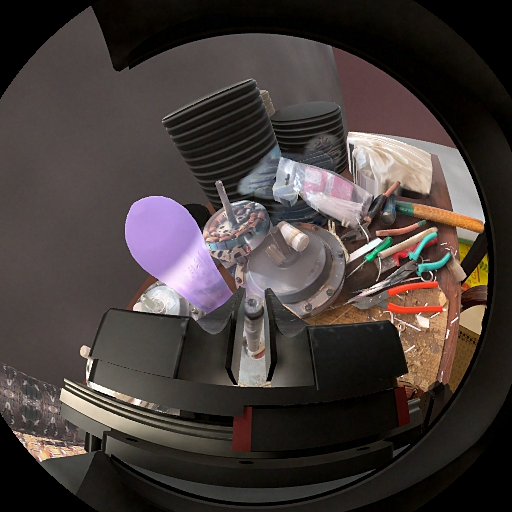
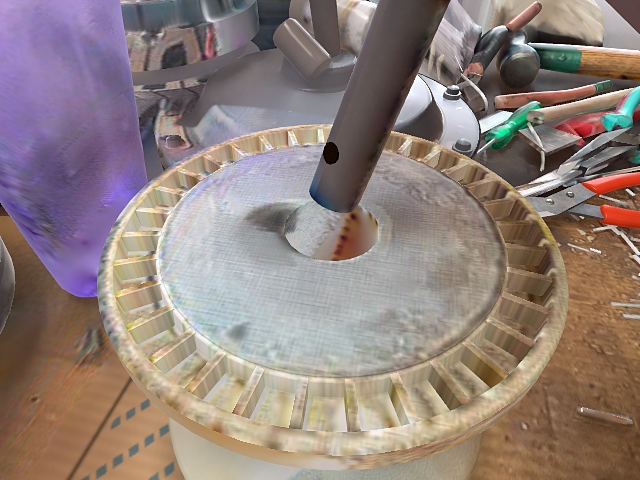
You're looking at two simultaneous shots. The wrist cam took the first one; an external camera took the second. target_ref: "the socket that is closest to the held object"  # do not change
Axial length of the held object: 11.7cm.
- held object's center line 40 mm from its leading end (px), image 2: [393, 51]
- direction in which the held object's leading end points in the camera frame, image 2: [-0.32, 0.77, 0.54]
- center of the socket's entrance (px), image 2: [331, 227]
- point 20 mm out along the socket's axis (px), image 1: [250, 344]
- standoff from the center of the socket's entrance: 10 mm
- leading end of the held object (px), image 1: [253, 346]
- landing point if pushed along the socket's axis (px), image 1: [256, 348]
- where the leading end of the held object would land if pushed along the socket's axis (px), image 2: [331, 227]
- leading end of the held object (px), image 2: [332, 198]
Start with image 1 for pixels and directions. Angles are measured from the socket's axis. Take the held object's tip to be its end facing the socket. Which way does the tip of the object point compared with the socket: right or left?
Left
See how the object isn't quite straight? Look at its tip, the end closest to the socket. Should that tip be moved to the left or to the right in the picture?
Right
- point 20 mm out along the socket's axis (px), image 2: [333, 168]
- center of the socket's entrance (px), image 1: [256, 347]
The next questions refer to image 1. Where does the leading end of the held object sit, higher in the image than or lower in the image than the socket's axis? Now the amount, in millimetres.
0 mm
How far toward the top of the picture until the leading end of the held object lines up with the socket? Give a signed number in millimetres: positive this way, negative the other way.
0
